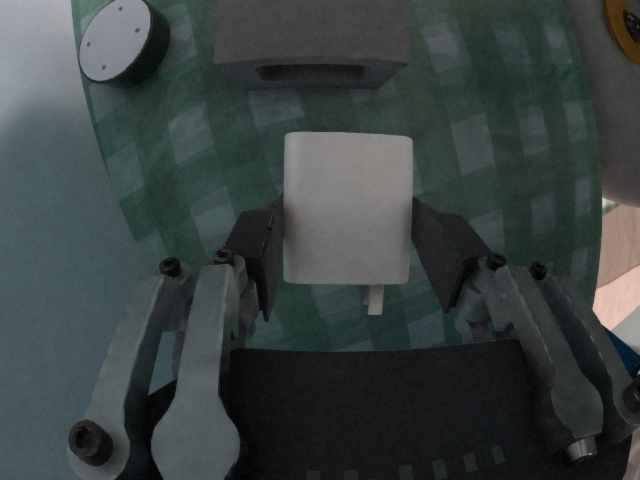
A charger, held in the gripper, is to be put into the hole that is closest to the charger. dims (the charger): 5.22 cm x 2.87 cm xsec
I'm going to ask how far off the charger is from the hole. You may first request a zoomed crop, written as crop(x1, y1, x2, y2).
crop(150, 0, 520, 370)
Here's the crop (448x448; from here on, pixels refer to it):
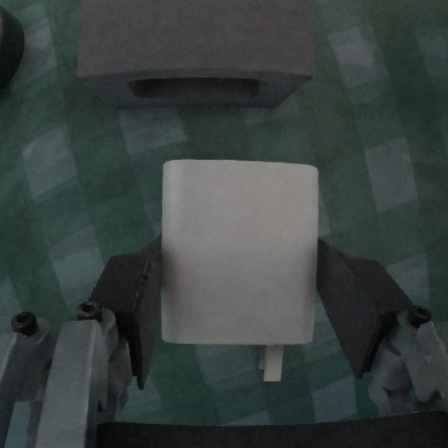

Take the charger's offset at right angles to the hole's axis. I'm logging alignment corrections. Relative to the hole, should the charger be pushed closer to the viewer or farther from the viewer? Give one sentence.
It should be pushed farther from the viewer.

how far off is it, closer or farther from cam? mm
closer, 16.0 mm

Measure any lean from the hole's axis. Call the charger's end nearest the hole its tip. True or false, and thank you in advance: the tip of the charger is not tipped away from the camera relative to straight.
False

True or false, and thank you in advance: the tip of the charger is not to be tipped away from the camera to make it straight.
True

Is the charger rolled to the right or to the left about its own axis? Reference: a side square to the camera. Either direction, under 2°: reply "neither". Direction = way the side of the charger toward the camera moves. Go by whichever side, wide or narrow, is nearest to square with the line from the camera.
Right

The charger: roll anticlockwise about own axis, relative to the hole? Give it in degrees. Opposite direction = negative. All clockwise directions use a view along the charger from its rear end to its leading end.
+2

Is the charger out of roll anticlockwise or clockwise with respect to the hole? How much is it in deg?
Anticlockwise, 2°
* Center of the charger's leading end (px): x=239, y=169
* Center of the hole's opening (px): x=197, y=88
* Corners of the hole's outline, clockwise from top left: x=124, y=80, x=271, y=80, x=257, y=98, x=136, y=98
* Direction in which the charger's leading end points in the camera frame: [0.01, -0.99, -0.13]
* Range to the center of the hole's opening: 14.8 cm
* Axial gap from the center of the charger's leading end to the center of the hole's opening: 34.8 mm
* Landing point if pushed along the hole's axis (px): x=238, y=76
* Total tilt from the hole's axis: 11°
